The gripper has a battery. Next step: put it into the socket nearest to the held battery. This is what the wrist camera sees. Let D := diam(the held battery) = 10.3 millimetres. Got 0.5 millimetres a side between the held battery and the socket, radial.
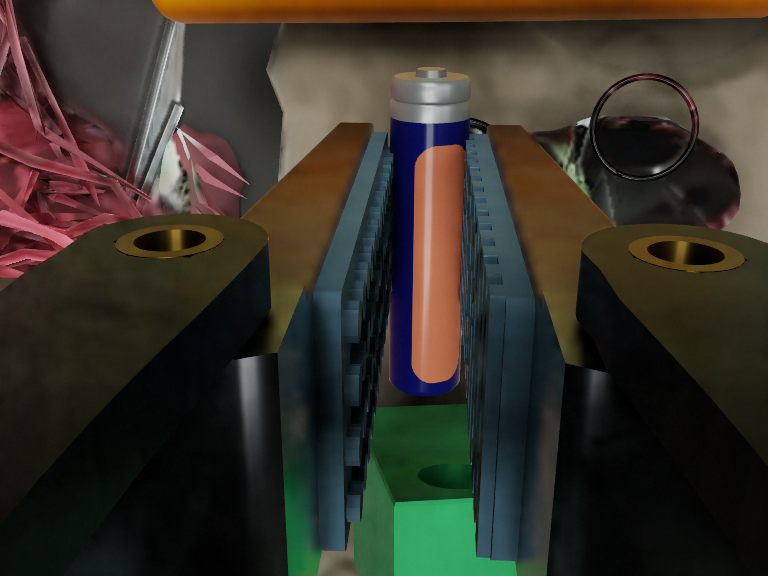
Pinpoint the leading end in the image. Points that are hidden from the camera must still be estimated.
(424, 381)
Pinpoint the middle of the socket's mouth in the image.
(455, 475)
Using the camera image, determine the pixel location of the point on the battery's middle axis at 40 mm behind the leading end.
(430, 104)
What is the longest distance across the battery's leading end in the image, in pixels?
71 px
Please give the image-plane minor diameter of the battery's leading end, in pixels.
33 px
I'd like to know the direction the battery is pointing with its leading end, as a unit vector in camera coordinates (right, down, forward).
[0.00, 0.93, 0.37]
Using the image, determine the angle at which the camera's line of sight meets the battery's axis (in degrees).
62°
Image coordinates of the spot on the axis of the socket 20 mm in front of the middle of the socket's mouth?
(456, 342)
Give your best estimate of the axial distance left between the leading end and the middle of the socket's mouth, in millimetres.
14 mm
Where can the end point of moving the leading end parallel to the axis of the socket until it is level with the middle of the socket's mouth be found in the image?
(423, 476)
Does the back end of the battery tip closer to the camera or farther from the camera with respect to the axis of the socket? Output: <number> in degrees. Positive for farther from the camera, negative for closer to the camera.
-15
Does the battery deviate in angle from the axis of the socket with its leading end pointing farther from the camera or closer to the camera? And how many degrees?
Farther, 15°
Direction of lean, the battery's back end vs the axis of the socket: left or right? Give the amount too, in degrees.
Right, 1°
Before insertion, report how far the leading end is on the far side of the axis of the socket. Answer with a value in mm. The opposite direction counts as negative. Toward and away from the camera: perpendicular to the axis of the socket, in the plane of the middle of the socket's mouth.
-1
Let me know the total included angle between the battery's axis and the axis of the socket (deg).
15°
